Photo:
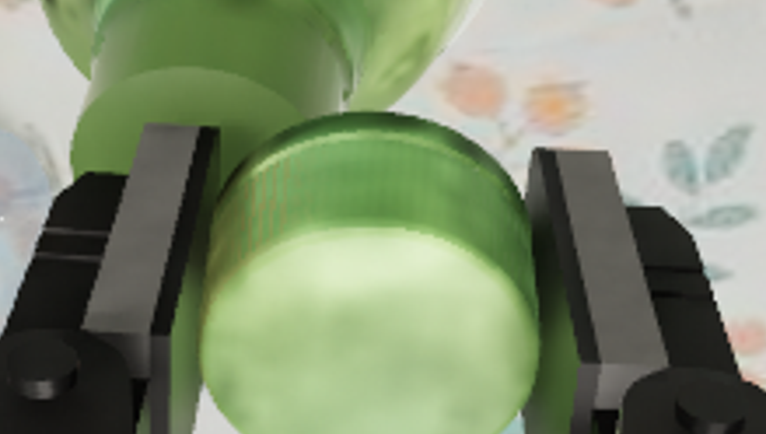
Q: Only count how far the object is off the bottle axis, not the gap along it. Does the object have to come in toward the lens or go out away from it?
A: in
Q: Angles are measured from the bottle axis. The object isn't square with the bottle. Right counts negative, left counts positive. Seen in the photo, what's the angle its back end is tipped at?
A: -2°
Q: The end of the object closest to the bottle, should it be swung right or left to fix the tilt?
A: It should be swung right.
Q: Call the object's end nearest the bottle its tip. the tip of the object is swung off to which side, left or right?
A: left
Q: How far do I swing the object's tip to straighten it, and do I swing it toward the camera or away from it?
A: 6°, toward the camera
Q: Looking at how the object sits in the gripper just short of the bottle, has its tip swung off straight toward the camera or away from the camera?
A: Its tip has swung 6° away from the camera.
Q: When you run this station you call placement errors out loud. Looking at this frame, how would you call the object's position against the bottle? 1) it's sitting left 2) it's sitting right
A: 2
